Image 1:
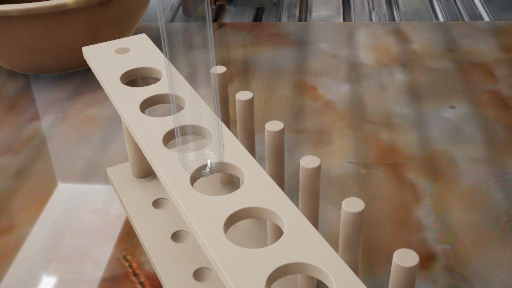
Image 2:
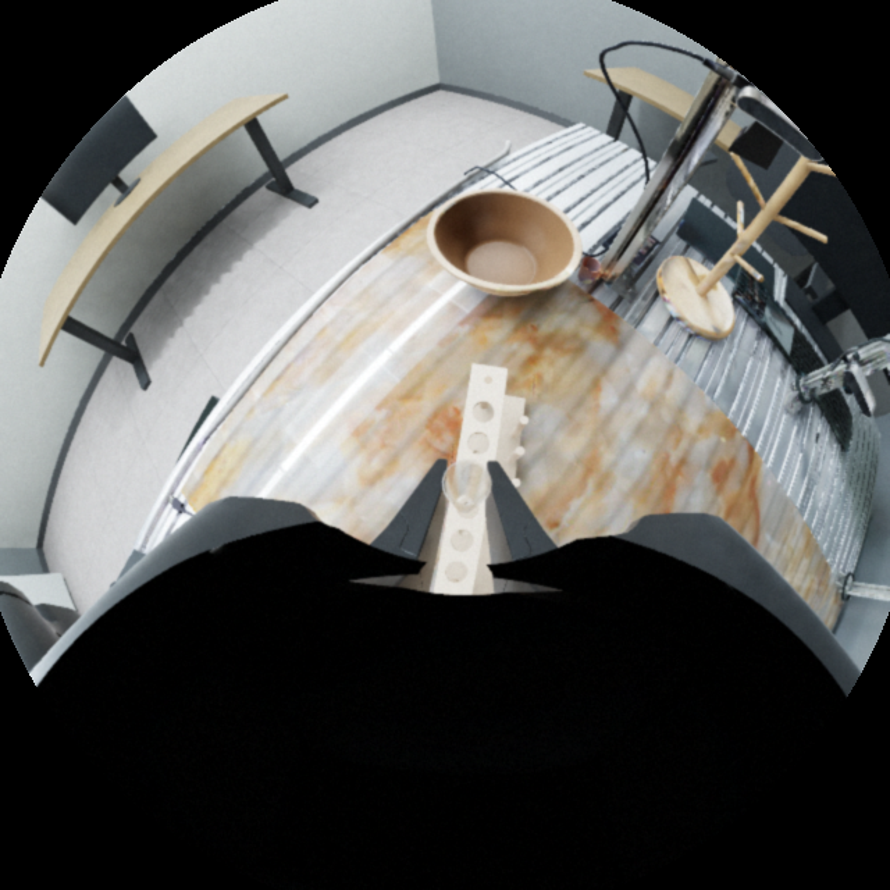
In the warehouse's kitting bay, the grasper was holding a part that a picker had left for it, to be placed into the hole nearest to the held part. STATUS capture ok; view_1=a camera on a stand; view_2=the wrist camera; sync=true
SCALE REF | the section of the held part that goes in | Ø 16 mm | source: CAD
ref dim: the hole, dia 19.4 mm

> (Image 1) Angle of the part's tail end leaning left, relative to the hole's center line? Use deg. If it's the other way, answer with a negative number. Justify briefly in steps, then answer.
Leading end at (203, 173)
50 mm back along its center line: (187, 41)
If it were straight, that would be at (191, 44)
The difference has a component of 3.1 px left
At about 3.24 px/mm, that's 3.1 / 3.24 = 1.0 mm
Its tail end leans asin(1.0 / 50) = 1° that way, so its leading end points right
Answer: 1
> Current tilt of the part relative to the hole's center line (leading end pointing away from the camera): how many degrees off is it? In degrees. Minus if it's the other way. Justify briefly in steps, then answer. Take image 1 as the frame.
If it were straight, the part would be seen about 53° from end-on
It's seen about 56° from end-on
Its tail end leans 56 - 53 = 3° away from the camera, so its leading end points towards the camera
Answer: -3
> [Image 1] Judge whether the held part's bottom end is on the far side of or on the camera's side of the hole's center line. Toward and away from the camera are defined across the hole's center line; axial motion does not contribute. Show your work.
Leading end at (203, 173), hole at (217, 177)
Gap along the axis ≈ 1.5 mm
Pushed straight in, it lands at (204, 176)
Its miss has a component of 2.6 px away from the camera
Scale that way ≈ 1.72 px/mm
Offset = 2.6 / 1.72 = 1.5 mm
Answer: Far side
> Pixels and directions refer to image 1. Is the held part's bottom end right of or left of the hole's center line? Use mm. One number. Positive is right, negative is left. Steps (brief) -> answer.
Leading end at (203, 173), hole at (217, 177)
Gap along the axis ≈ 1.5 mm
Pushed straight in, it lands at (204, 176)
Its miss has a component of 13.6 px left
Scale that way ≈ 2.82 px/mm
Offset = 13.6 / 2.82 = 4.8 mm
Answer: -4.8
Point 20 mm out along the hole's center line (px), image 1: (214, 131)
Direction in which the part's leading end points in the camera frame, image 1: [0.05, 0.85, 0.53]
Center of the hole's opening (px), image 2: (468, 508)
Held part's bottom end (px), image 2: (464, 504)
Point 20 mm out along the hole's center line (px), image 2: (468, 509)
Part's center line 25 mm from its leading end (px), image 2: (464, 502)
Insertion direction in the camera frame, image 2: [0.06, 0.16, 0.98]
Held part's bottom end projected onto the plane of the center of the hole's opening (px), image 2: (464, 504)
